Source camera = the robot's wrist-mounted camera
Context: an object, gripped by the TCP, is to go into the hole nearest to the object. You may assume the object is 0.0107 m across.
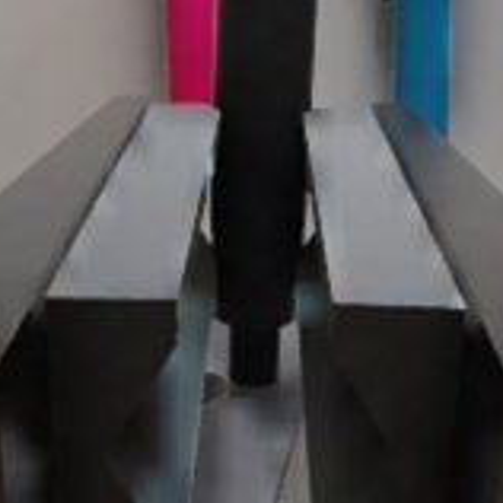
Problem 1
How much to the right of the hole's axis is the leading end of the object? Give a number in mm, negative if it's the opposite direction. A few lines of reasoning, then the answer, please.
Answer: Leading end at [253, 377], hole at [176, 389]
Gap along the axis ≈ 0.8 mm
Pushed straight in, it lands at [253, 384]
Its miss has a component of 77.3 px to the right
Scale that way ≈ 8.55 px/mm
Offset = 77.3 / 8.55 = 9.0 mm
Final answer: 9.0

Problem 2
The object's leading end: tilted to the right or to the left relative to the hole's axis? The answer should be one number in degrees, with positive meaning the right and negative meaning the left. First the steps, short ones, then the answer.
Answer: Leading end at [253, 377]
30 mm back along its center line: [261, 122]
If it were straight, that would be at [238, 122]
The difference has a component of 22.5 px to the right
At about 9.22 px/mm, that's 22.5 / 9.22 = 2.4 mm
Its rear end leans asin(2.4 / 30) = 5° that way, so its leading end points to the left
Final answer: -5

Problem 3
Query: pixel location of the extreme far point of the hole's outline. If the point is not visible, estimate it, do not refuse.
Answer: [176, 370]

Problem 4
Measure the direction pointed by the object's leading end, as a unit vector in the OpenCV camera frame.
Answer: [-0.06, 0.89, 0.44]
